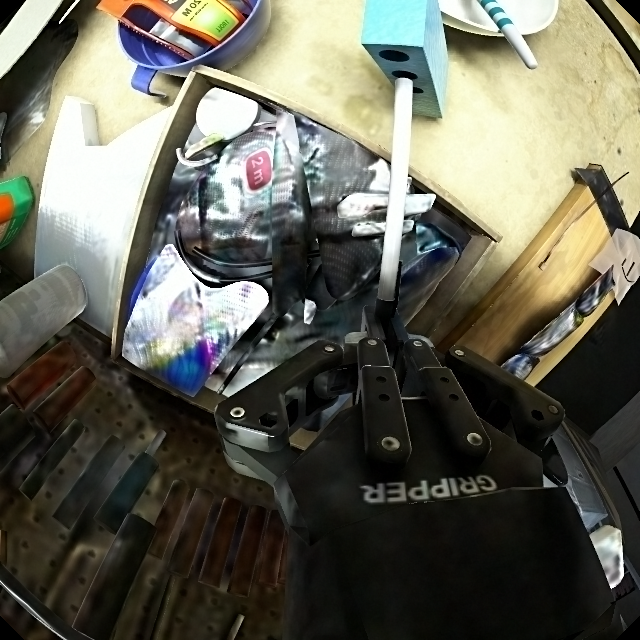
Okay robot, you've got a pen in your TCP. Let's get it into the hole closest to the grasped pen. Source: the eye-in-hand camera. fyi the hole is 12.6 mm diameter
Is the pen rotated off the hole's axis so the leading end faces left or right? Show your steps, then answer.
Leading end at (404, 80)
50 mm back along its center line: (398, 175)
If it were straight, that would be at (391, 174)
The difference has a component of 7.4 px right
At about 2.08 px/mm, that's 7.4 / 2.08 = 3.6 mm
Its back end leans asin(3.6 / 50) = 4° that way, so its leading end points left
=> left

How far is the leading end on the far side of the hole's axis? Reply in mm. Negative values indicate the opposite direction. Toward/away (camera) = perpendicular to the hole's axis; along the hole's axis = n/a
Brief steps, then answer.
Leading end at (404, 80), hole at (404, 75)
Gap along the axis ≈ 1.9 mm
Pushed straight in, it lands at (404, 77)
Its miss has a component of 2.2 px away from the camera
Scale that way ≈ 0.63 px/mm
Offset = 2.2 / 0.63 = 3.5 mm
=> 3.5

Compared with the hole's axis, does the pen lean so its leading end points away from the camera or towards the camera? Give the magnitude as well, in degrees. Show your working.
If it were straight, the pen would be seen about 71° from end-on
It's seen about 66° from end-on
Its back end leans 71 - 66 = 5° towards the camera, so its leading end points away from the camera
=> away, 5°
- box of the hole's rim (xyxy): [391, 70, 418, 79]
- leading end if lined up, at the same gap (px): (404, 78)
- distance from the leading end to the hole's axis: 3.5 mm
